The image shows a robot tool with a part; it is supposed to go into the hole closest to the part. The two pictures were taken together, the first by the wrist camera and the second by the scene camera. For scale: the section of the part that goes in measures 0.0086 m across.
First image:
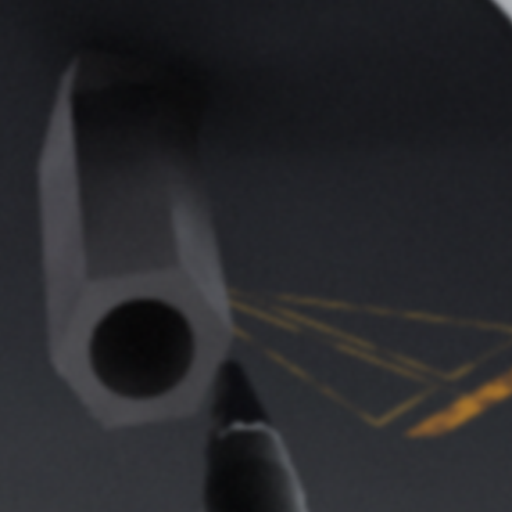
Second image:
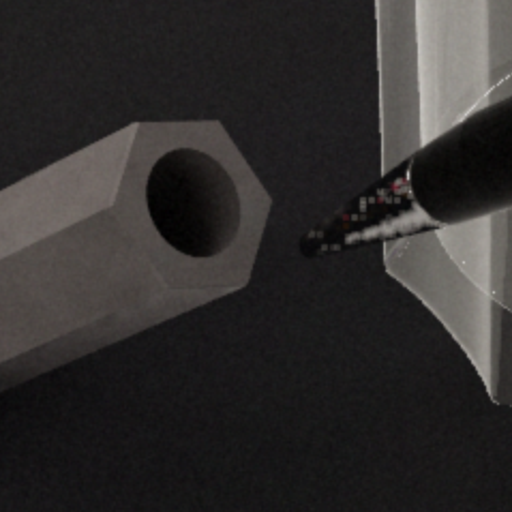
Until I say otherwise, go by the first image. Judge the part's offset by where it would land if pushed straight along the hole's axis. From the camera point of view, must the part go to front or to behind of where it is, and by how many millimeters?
To behind, 3 mm

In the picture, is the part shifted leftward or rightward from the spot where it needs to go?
It's shifted rightward.
